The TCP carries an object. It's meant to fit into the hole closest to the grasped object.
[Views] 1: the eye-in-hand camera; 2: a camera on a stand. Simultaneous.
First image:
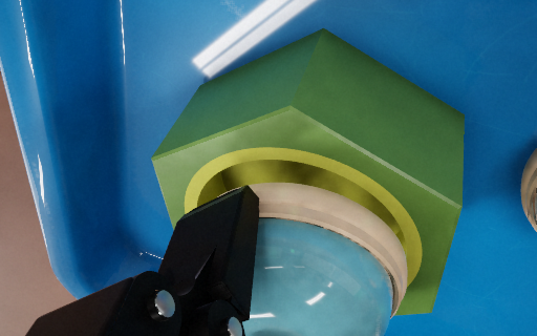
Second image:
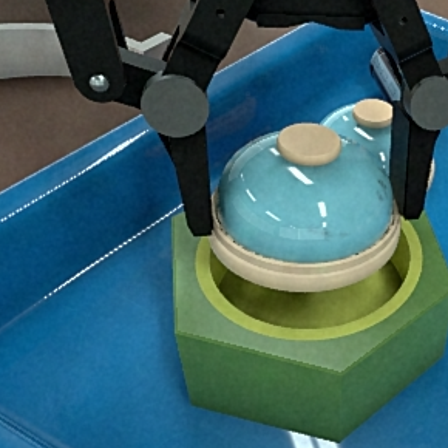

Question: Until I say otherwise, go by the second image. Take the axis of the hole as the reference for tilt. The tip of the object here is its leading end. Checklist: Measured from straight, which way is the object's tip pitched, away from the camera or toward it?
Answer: The tip is pitched 3° toward the camera.
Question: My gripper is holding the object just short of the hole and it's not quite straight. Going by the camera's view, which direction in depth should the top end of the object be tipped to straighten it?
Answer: Toward the camera
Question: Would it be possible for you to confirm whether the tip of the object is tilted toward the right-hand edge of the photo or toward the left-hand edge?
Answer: It is tilted toward the left-hand edge.
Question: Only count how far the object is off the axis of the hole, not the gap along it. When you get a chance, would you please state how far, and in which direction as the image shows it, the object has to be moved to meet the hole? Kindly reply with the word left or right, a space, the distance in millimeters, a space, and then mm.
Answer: right 2.3 mm
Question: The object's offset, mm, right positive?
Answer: -2.3 mm
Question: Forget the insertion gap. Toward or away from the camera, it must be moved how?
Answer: Toward the camera
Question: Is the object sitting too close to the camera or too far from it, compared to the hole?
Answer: Too far
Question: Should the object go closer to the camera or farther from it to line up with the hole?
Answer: Closer
